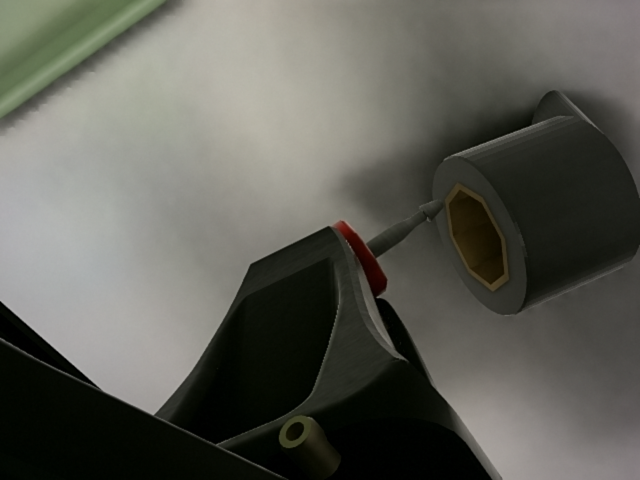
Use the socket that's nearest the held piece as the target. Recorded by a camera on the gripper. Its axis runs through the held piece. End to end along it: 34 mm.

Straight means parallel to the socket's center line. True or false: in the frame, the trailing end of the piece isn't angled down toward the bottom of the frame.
False
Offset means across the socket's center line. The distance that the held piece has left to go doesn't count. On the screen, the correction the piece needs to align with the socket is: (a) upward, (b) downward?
(b) downward
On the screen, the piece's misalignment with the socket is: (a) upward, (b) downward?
(a) upward
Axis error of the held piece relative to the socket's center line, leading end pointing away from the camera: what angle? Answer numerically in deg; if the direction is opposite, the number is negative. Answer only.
-10
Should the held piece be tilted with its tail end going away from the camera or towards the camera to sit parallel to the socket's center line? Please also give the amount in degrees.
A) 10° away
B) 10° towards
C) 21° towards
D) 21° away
B
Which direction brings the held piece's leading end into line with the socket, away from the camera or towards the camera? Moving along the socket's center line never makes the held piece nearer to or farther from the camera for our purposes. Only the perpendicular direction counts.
away
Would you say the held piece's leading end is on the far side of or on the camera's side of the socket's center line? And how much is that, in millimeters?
camera's side, 4 mm
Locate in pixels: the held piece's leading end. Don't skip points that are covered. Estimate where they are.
(441, 202)
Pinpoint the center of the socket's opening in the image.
(475, 237)
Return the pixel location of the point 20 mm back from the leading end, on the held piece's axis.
(365, 254)
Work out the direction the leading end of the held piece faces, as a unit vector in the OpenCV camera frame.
[0.83, -0.56, 0.07]
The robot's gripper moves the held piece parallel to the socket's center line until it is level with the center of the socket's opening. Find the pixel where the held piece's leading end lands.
(465, 193)
